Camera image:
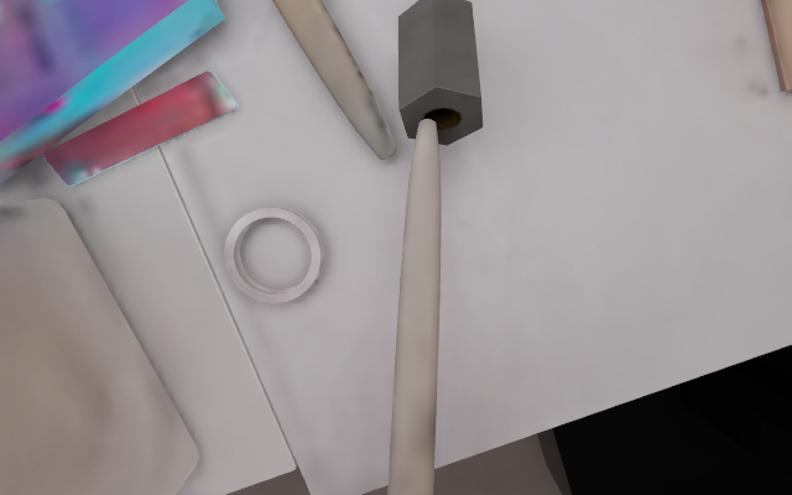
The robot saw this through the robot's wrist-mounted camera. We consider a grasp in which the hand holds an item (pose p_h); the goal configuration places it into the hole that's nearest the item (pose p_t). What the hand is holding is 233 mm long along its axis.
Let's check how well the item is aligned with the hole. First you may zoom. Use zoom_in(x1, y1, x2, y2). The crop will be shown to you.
zoom_in(360, 70, 500, 210)
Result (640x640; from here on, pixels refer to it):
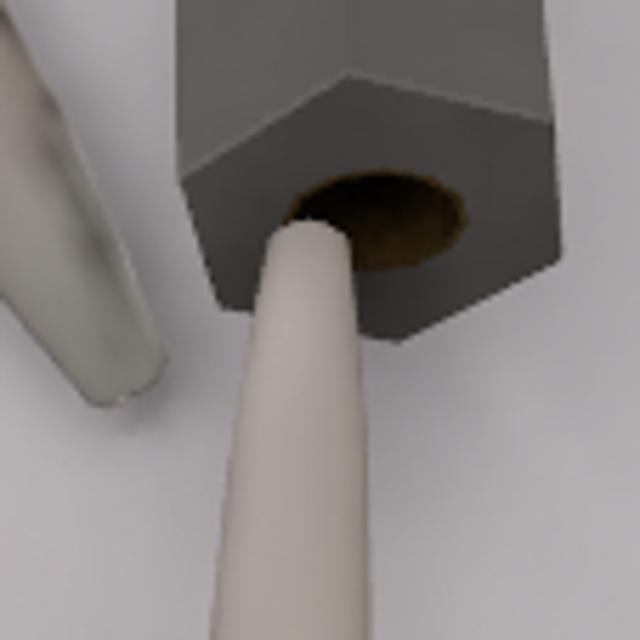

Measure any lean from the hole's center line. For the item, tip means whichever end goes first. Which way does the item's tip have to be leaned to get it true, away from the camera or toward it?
Away

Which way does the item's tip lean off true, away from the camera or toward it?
Toward

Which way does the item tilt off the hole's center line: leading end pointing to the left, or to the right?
right

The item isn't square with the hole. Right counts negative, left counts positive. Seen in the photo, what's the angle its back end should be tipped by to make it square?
-4°

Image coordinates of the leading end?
(309, 232)

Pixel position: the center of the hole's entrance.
(375, 221)

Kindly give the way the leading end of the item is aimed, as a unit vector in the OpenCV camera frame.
[0.06, -0.95, 0.32]

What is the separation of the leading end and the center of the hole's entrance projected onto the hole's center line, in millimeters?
1.2

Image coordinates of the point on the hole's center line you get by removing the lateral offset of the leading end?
(376, 232)

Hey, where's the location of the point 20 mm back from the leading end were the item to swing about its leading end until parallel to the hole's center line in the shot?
(315, 412)

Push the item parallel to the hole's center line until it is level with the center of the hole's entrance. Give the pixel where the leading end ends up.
(308, 221)
